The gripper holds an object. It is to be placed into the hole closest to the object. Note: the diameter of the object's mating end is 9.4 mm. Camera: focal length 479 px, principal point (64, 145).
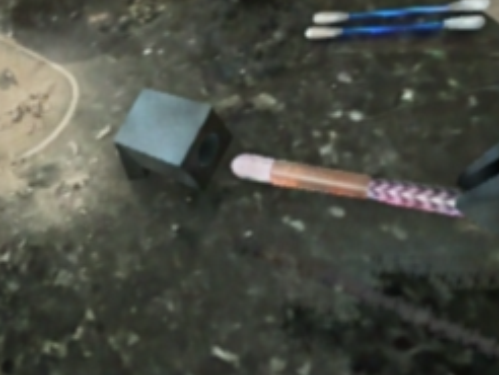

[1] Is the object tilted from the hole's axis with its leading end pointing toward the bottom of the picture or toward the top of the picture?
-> Down

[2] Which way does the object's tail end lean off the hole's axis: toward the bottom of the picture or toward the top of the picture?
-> Up

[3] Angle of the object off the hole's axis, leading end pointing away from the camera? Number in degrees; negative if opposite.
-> -7

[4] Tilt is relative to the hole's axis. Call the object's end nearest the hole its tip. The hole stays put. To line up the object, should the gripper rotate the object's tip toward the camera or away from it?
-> Rotate the tip 7° away from the camera.

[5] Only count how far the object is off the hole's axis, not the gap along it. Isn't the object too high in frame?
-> No

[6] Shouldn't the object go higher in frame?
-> Yes

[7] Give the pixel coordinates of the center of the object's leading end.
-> (232, 164)

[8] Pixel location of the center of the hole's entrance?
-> (208, 149)

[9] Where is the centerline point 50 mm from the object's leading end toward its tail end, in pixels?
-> (381, 189)

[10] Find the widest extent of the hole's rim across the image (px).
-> 35 px

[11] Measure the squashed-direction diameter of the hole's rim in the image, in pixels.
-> 18 px

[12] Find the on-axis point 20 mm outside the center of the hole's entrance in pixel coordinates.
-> (252, 164)

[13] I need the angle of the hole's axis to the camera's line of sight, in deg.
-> 61 degrees

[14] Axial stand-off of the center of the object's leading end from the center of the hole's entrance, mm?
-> 13 mm

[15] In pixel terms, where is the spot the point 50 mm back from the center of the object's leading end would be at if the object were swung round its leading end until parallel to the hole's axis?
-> (371, 212)

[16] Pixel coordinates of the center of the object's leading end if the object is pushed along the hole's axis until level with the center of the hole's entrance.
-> (204, 154)

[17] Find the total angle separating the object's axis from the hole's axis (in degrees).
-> 12 degrees
